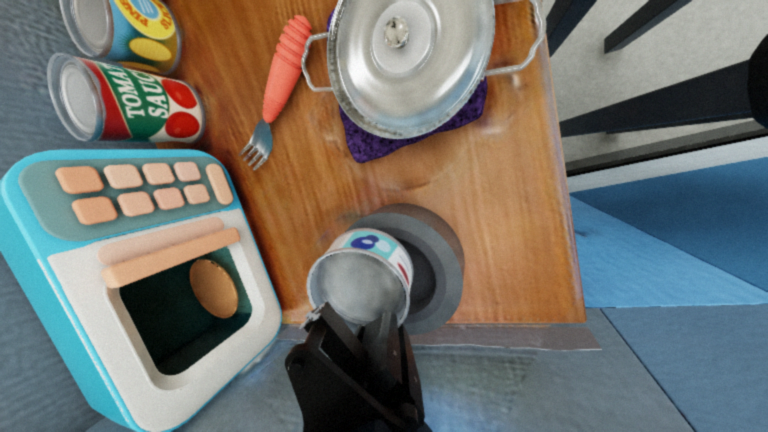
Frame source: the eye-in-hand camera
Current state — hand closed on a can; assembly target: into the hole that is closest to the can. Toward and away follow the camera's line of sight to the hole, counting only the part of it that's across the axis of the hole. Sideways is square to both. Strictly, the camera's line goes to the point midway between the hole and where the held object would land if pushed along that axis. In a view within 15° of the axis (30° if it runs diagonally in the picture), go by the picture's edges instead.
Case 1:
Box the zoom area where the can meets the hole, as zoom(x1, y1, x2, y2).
zoom(250, 180, 460, 390)
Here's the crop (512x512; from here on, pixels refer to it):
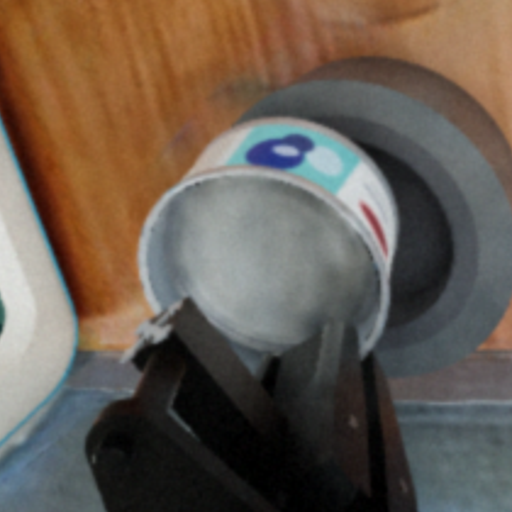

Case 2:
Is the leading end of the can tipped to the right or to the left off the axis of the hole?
left
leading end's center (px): [290, 216]
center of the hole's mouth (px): [347, 237]
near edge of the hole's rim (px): [406, 164]
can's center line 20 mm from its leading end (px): [272, 255]
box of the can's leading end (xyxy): [188, 116, 398, 305]
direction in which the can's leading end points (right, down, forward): [0.19, -0.33, 0.92]
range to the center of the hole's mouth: 19.3 cm
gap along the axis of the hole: 13.6 mm
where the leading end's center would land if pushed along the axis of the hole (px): [307, 197]
